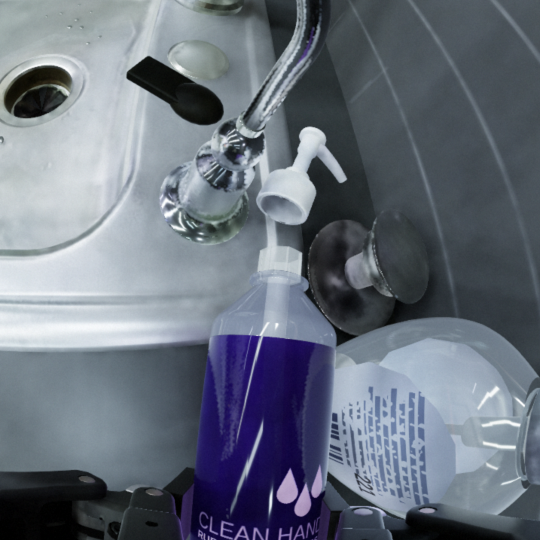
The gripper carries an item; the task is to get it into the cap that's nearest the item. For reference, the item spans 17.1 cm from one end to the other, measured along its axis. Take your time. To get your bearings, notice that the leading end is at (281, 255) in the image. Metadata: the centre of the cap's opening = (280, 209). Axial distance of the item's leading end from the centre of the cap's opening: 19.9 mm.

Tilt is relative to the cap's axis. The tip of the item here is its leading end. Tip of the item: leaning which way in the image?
Left
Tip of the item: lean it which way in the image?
Right
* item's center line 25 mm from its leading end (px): (275, 313)
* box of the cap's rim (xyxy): [260, 195, 302, 223]
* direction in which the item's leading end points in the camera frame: [0.09, -0.90, 0.43]
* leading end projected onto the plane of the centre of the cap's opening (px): (297, 217)
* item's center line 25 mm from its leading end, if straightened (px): (258, 309)
